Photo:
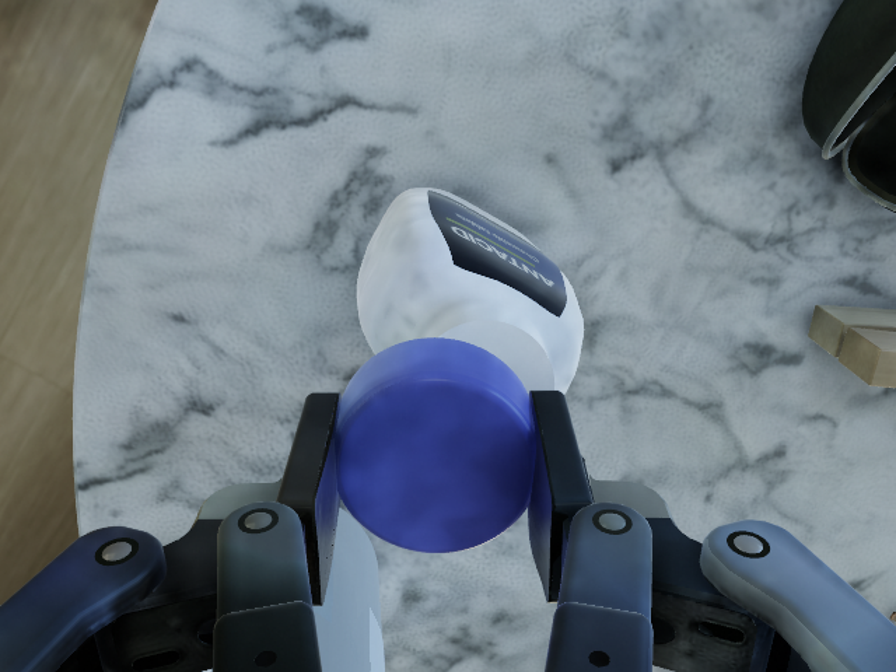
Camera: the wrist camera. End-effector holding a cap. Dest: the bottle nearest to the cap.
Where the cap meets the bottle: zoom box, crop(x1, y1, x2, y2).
crop(210, 170, 590, 550)
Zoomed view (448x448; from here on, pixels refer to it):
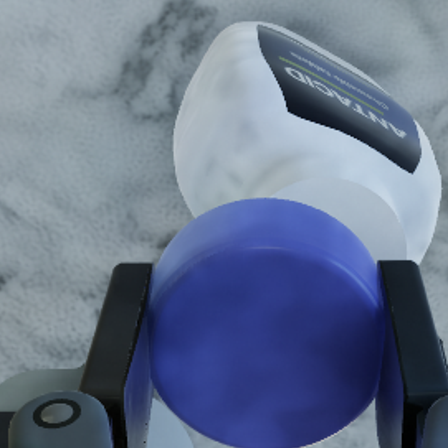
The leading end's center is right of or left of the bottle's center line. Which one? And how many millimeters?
Left, 11.6 mm
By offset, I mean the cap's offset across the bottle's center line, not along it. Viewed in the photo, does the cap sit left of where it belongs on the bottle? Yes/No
Yes
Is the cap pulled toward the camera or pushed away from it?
pulled
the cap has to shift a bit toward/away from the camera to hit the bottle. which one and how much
away, 10.6 mm
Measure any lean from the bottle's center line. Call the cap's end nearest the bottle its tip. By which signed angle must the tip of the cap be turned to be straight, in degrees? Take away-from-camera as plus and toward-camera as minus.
+4°
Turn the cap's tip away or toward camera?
away
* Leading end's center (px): (267, 304)
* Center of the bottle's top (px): (324, 257)
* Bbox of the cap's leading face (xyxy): [151, 196, 383, 402]
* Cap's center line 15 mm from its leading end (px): (266, 353)
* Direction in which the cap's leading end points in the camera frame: [-0.01, -0.40, 0.92]
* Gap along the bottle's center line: 40.6 mm
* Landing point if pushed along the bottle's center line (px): (263, 217)
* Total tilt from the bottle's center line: 4°
